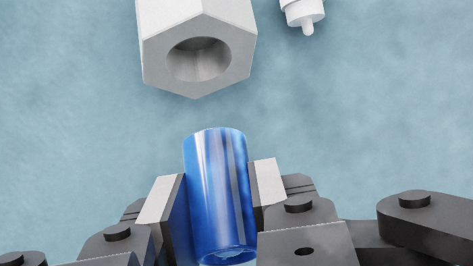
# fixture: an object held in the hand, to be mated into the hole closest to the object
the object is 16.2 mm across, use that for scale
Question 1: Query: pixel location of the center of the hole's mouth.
(198, 60)
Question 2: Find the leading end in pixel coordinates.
(213, 142)
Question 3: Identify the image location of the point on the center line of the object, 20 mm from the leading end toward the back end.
(223, 216)
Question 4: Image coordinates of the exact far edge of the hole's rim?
(202, 81)
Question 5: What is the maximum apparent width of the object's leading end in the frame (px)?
65
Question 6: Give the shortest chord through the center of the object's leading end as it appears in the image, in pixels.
29
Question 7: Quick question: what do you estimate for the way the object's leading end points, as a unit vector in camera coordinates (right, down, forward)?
[-0.11, -0.92, 0.37]
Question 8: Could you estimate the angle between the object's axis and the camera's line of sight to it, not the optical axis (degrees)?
64
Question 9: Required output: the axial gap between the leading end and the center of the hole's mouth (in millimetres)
31.4
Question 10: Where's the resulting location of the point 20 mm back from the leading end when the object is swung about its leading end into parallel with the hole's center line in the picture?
(225, 212)
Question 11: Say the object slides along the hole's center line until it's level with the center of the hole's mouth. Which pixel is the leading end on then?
(198, 47)
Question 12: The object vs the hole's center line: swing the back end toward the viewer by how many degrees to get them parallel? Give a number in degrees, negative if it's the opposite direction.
7
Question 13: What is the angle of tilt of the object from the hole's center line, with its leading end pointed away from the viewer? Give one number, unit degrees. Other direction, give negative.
-7
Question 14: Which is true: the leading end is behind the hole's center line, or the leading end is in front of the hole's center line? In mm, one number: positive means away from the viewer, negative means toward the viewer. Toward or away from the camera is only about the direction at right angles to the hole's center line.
-5.0
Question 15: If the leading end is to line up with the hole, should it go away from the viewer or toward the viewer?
away
